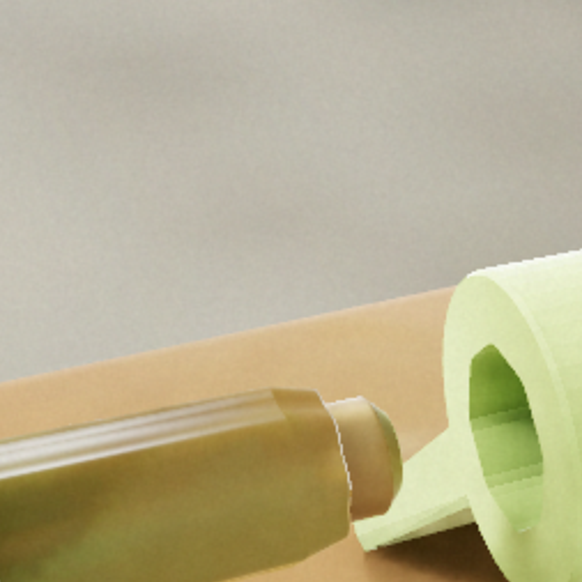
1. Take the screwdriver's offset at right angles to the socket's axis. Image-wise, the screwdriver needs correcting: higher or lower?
Lower
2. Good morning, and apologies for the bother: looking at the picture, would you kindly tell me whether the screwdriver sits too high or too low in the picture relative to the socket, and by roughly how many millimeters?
Too high, by 1 mm
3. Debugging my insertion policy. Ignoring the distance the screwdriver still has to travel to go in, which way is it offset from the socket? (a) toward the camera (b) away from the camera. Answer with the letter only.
a
